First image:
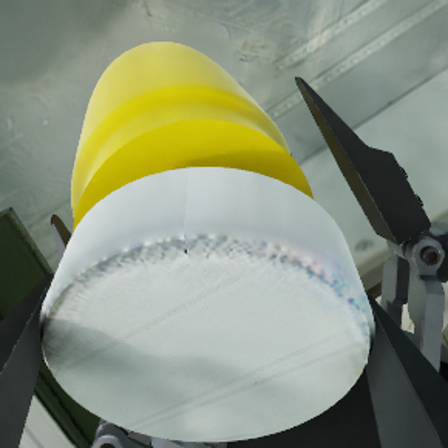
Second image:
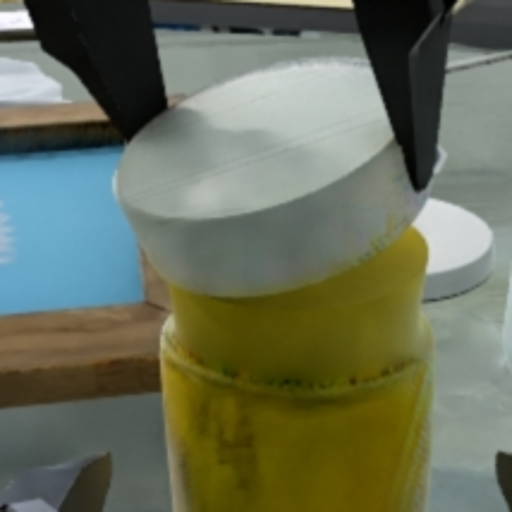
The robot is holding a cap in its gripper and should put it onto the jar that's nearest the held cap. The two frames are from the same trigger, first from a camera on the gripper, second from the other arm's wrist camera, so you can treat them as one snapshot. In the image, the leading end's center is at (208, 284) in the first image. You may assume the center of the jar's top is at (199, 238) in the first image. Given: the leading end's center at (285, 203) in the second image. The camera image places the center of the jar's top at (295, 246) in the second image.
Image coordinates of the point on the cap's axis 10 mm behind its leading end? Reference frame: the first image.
(207, 324)
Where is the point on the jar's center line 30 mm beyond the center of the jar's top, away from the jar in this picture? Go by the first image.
(225, 323)
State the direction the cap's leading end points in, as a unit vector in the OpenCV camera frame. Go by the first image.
[0.00, -0.57, 0.82]
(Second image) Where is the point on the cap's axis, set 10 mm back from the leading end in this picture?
(271, 160)
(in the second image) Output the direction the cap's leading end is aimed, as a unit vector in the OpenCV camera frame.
[0.29, 0.79, 0.54]
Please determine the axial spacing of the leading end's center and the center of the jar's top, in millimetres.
11.2
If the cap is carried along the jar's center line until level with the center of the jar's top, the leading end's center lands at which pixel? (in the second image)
(285, 255)
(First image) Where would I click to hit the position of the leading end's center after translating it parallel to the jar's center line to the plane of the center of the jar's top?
(200, 256)
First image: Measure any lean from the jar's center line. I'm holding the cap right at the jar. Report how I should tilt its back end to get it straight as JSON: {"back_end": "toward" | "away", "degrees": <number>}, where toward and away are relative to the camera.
{"back_end": "toward", "degrees": 12}
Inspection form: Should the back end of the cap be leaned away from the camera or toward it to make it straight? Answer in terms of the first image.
The back end should be leaned 12° toward the camera.
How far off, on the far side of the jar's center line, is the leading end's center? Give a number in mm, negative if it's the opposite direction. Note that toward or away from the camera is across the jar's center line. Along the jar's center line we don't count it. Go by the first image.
+4.3
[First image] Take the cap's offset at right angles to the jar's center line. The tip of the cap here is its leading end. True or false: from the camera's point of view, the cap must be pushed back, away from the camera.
False
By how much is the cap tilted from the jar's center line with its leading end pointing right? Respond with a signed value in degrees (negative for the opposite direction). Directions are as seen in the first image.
+13
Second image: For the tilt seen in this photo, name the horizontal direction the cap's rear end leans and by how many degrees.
Left, 15°
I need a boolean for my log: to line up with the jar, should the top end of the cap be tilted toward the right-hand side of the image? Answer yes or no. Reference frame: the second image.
yes
